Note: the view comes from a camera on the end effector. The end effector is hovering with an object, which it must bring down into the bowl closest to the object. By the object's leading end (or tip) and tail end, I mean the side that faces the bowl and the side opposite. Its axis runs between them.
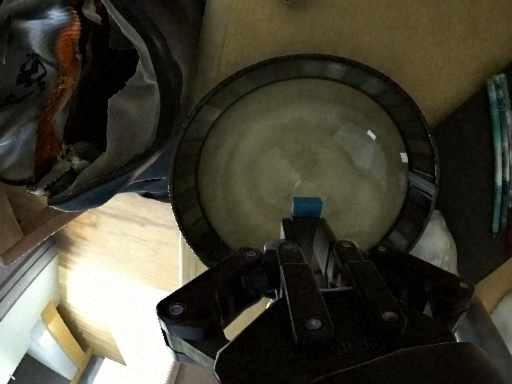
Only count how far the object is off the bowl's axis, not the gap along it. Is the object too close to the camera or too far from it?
Too far
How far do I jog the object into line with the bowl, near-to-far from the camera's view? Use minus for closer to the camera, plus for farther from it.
-19 mm
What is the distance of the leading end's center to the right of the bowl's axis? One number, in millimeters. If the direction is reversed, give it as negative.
-7
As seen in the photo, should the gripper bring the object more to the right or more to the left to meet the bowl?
It should bring it more to the right.
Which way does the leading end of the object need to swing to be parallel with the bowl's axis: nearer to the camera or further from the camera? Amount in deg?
4° further
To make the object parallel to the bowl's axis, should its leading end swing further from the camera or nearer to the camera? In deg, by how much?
4° further
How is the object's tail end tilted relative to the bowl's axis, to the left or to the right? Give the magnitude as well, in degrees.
3° right
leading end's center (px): (300, 239)
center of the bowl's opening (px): (308, 208)
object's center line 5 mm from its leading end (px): (301, 244)
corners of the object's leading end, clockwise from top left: (292, 195), (321, 196), (306, 273), (283, 273)
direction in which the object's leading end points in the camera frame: [0.03, -0.52, 0.86]
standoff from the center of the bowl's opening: 8 mm
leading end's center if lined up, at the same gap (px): (309, 215)
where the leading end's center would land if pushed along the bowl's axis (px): (300, 232)
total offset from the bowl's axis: 21 mm
